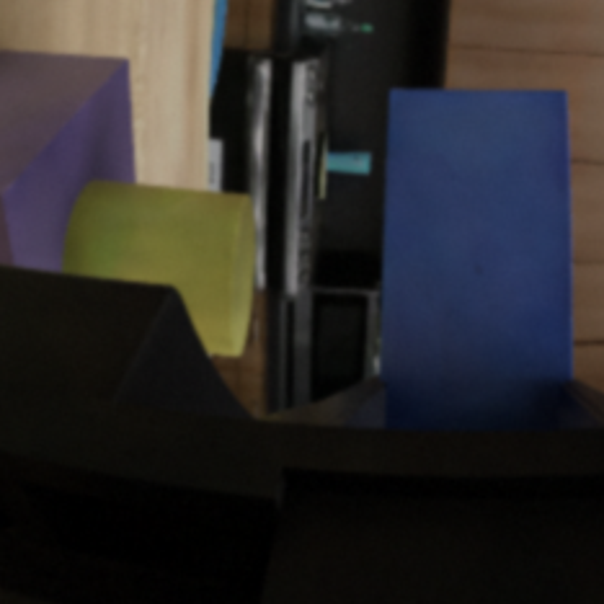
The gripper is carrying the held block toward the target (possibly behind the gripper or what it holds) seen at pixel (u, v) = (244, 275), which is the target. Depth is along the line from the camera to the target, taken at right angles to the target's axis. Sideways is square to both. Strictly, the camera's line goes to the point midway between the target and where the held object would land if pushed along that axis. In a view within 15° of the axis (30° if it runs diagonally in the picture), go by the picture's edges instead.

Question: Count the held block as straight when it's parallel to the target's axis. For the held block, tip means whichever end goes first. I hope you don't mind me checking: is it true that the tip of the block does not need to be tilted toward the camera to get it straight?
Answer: No
